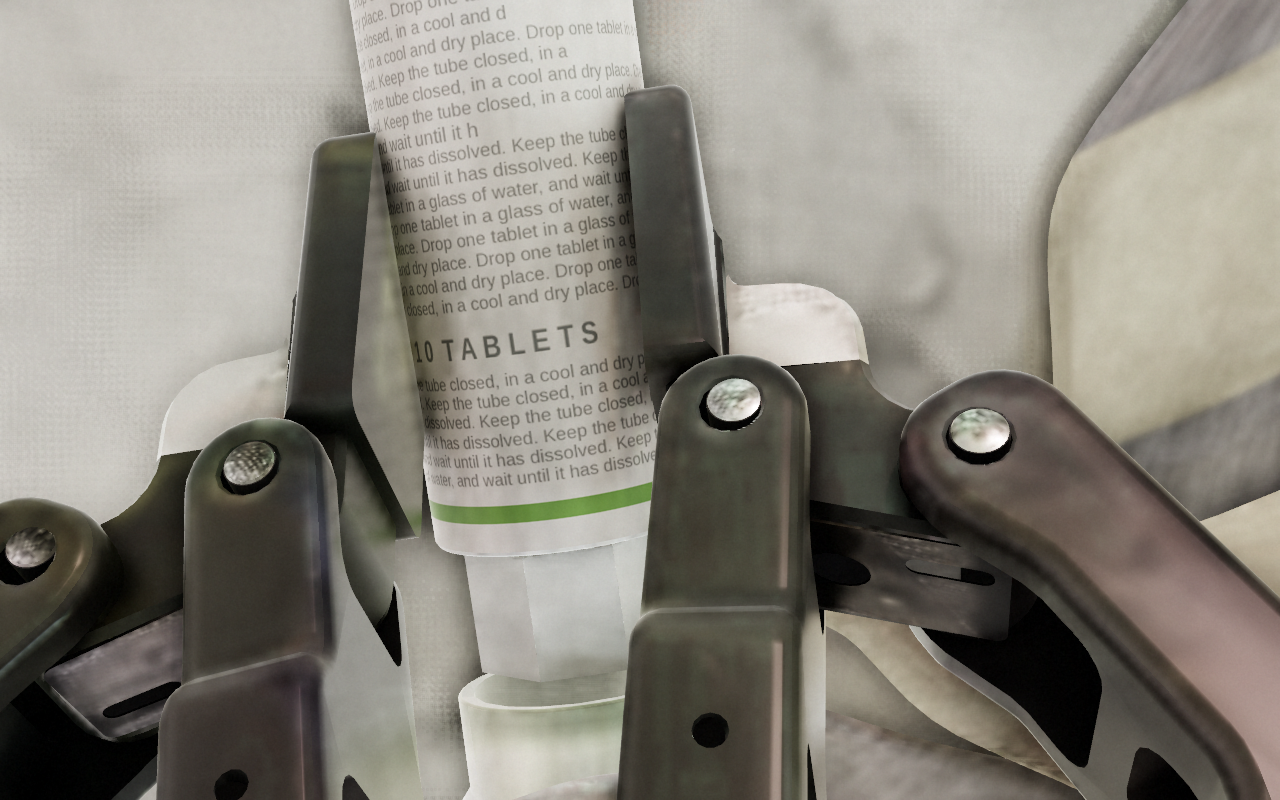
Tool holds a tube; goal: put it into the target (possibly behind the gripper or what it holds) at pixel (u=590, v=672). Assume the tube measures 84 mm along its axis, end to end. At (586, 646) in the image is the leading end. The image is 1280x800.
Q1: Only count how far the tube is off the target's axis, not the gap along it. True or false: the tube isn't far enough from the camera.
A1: False
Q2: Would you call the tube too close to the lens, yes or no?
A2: No
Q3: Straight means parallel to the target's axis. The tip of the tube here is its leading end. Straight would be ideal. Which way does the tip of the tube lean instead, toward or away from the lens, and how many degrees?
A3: Away from the lens, 5°
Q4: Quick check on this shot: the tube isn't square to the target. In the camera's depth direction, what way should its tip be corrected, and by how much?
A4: Toward the camera, 5°
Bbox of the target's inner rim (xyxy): [474, 642, 707, 707]
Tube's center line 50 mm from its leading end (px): (518, 185)
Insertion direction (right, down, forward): [0.14, 0.99, 0.05]
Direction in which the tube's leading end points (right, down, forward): [0.14, 0.98, 0.13]
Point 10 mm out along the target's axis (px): (577, 581)
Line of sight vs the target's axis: 77 degrees
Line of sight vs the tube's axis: 74 degrees
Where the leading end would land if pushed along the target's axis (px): (589, 668)
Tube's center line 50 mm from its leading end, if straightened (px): (517, 188)
